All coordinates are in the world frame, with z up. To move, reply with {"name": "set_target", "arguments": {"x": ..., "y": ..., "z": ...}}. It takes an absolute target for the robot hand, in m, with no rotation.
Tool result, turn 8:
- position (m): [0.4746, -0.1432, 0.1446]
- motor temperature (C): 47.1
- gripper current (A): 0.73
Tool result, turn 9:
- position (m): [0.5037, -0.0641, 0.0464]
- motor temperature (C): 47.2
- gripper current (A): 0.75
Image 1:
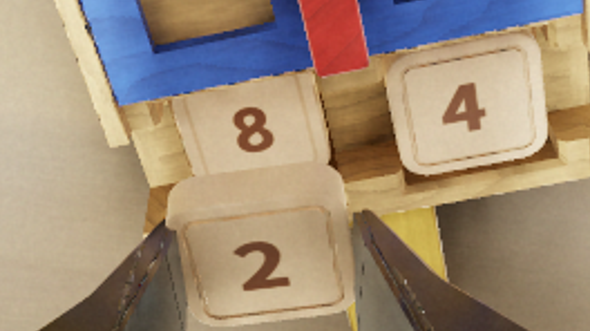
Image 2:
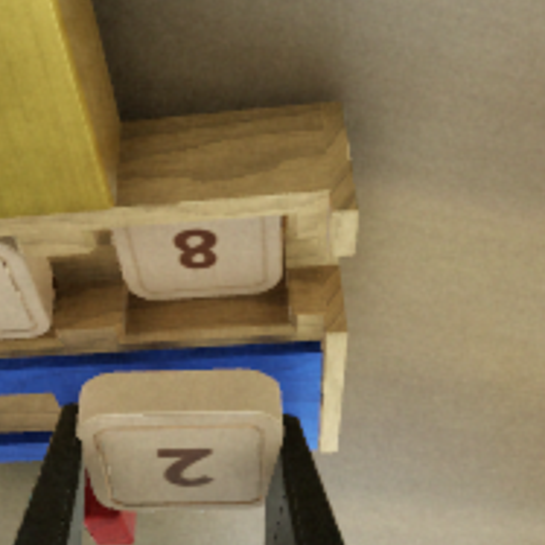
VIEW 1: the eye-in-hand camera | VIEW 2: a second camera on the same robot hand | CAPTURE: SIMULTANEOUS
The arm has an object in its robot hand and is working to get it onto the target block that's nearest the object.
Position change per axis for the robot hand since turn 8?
[0.0291, 0.0791, -0.0982]
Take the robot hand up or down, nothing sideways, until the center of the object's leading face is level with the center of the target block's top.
{"name": "set_target", "arguments": {"x": 0.5037, "y": -0.0641, "z": 0.0147}}
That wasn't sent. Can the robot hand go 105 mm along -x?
{"name": "set_target", "arguments": {"x": 0.3987, "y": -0.0641, "z": 0.0464}}
